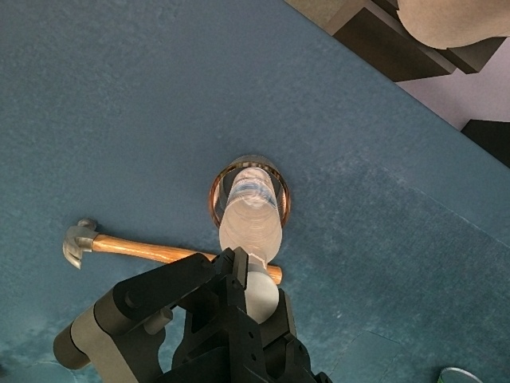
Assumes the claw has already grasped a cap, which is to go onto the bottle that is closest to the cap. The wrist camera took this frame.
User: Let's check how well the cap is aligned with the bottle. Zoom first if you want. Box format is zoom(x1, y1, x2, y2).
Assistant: zoom(170, 210, 300, 340)
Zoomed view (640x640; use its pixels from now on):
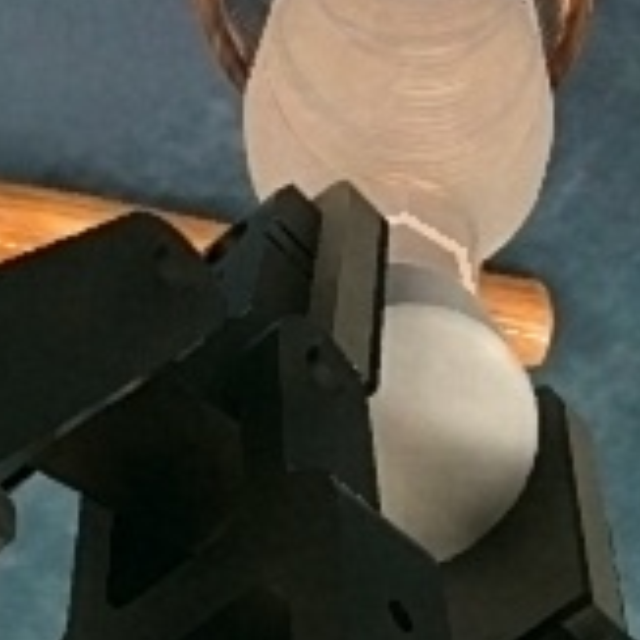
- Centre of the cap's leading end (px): (382, 389)
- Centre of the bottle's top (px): (389, 295)
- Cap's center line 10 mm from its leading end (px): (397, 427)
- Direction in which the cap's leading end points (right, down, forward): [-0.19, -0.13, 0.97]
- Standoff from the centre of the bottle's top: 34.5 mm
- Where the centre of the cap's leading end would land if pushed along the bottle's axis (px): (390, 251)

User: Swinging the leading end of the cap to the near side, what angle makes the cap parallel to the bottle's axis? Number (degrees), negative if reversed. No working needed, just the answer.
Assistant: +8

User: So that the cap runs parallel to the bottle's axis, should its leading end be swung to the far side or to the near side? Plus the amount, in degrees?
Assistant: 8° to the near side

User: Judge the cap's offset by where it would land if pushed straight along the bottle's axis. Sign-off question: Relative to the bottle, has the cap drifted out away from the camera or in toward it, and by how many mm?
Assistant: In toward the camera, 6.6 mm

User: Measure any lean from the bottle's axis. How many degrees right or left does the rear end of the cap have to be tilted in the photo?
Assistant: 11° left.

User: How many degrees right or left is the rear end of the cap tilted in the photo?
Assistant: 11° right.
